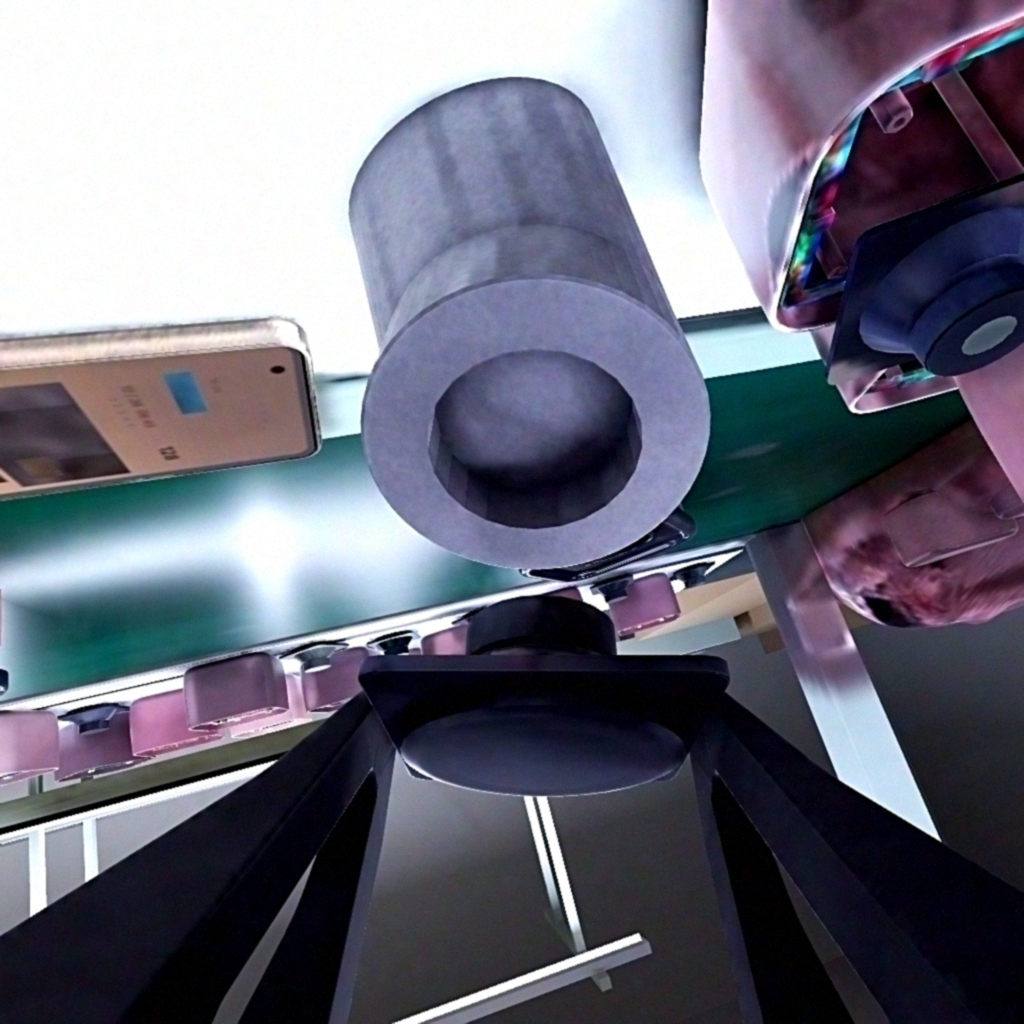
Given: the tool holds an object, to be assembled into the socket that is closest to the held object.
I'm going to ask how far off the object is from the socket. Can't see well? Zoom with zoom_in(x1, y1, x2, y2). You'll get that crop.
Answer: zoom_in(150, 210, 770, 830)
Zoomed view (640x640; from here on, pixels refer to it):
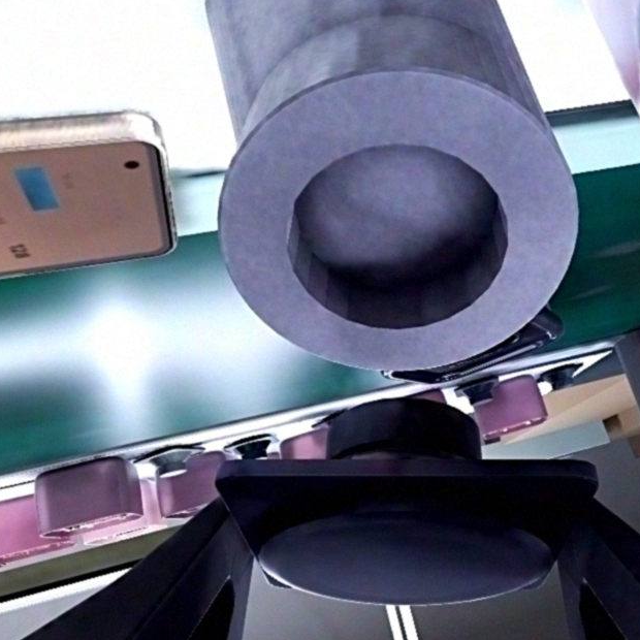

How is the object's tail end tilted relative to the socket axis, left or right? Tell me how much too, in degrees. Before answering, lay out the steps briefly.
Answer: Leading end at (403, 434)
20 mm back along its center line: (404, 543)
If it were straight, that would be at (406, 532)
The difference has a component of 2.2 px left
At about 6.16 px/mm, that's 2.2 / 6.16 = 0.4 mm
Its tail end leans asin(0.4 / 20) = 1° that way, so its leading end points right
=> 1° left

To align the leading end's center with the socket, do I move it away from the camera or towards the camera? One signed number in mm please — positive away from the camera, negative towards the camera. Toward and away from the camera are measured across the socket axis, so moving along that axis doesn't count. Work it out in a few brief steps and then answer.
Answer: Leading end at (403, 434), socket at (396, 246)
Gap along the axis ≈ 30.1 mm
Pushed straight in, it lands at (399, 326)
Its miss has a component of 79.7 px away from the camera
Scale that way ≈ 3.79 px/mm
Offset = 79.7 / 3.79 = 21.0 mm
=> -21.0

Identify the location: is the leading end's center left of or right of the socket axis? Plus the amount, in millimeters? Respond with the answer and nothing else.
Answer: 0.1 mm right

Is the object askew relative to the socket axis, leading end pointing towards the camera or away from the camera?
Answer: towards
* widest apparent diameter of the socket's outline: 223 px
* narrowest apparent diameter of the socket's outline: 185 px
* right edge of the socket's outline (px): (508, 242)
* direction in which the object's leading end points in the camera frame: [0.02, -0.79, 0.62]
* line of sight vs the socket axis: 34°
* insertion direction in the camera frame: [0.01, -0.64, 0.77]
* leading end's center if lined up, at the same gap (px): (400, 350)
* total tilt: 12°
